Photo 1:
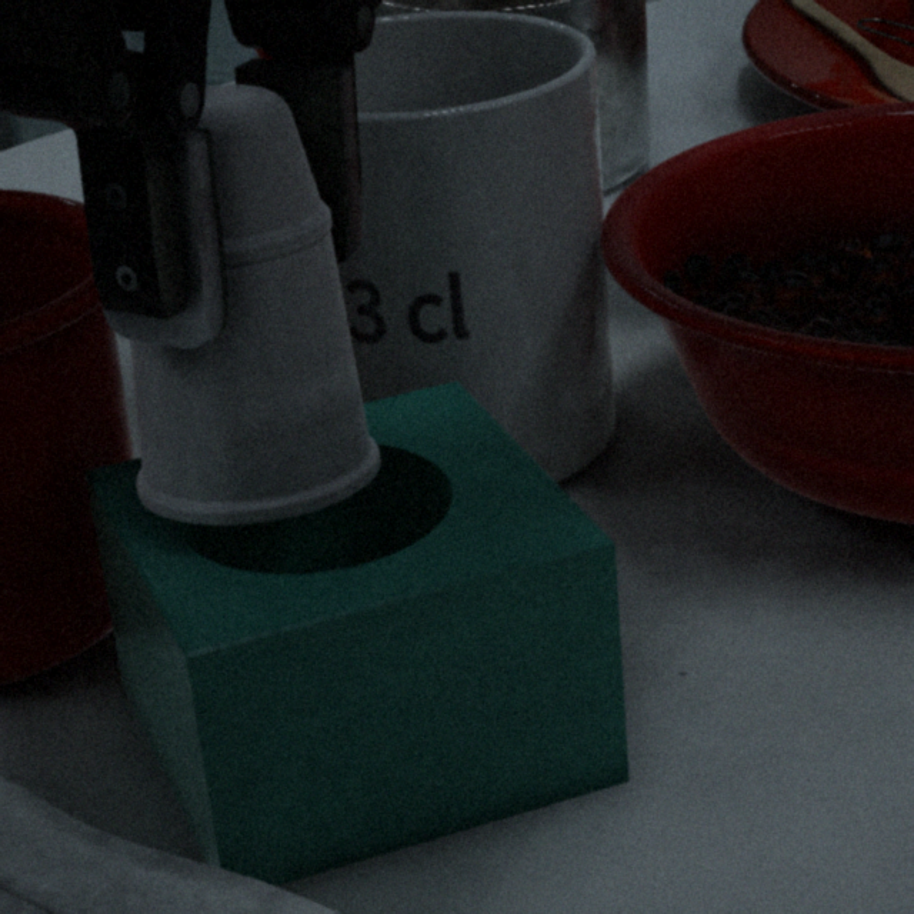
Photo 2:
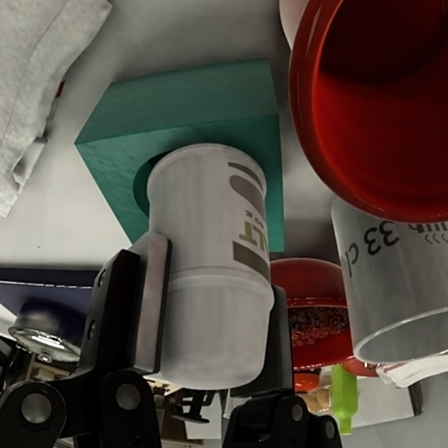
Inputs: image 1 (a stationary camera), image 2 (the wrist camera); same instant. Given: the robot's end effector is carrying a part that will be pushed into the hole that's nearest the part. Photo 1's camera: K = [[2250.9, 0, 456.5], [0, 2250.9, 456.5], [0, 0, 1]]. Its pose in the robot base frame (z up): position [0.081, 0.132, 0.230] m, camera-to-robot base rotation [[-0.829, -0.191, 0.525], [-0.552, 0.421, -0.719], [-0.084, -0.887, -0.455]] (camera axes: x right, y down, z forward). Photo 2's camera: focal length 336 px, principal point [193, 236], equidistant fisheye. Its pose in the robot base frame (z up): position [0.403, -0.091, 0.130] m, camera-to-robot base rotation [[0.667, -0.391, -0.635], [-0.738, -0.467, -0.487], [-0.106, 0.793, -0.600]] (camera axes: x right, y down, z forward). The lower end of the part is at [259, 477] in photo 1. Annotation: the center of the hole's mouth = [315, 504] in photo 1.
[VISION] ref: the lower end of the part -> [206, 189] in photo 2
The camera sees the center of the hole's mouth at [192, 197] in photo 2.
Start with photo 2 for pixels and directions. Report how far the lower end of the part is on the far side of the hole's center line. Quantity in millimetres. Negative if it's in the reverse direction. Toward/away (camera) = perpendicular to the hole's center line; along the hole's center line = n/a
-9.9
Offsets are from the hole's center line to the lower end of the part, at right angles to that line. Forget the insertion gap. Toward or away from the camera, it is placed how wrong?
Too much toward the camera
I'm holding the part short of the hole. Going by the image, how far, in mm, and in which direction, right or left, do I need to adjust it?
5.0 mm, left
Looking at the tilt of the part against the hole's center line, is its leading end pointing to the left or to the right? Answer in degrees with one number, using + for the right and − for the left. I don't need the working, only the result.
-6
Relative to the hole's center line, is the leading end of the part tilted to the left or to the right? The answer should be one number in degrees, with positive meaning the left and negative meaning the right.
6
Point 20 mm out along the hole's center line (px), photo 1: [303, 408]
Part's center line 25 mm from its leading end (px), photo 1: [241, 351]
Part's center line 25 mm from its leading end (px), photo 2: [208, 242]
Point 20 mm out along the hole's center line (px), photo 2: [187, 235]
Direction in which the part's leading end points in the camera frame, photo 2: [0.00, -0.80, 0.60]
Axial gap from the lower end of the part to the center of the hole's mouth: 4.3 mm
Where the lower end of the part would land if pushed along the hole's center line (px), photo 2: [207, 182]
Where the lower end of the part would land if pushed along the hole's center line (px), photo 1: [262, 497]
